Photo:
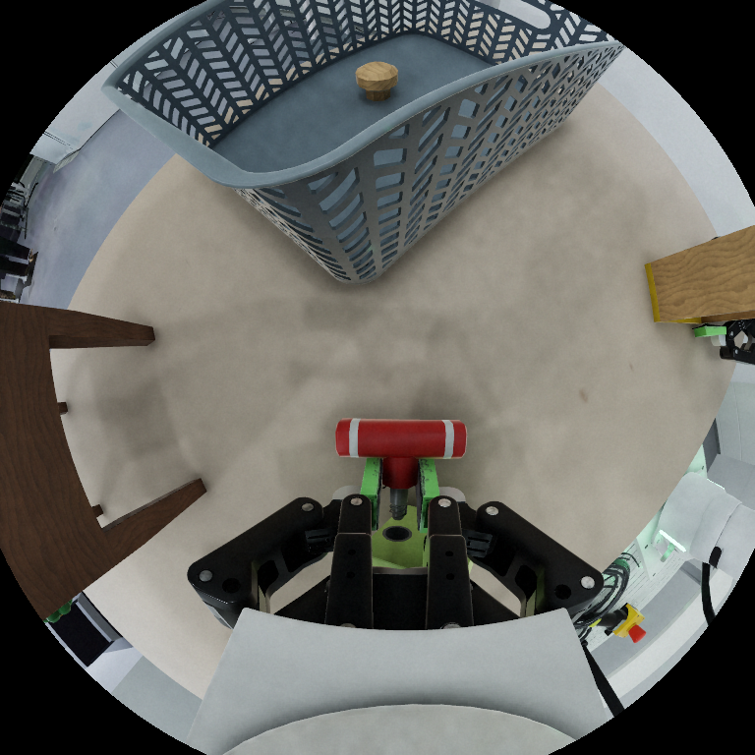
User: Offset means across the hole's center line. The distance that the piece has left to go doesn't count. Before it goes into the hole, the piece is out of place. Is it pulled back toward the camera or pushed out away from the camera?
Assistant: Pushed out

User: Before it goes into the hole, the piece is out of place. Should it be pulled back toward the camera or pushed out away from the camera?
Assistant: Pulled back

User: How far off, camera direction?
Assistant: 1.8 mm too far from the camera.
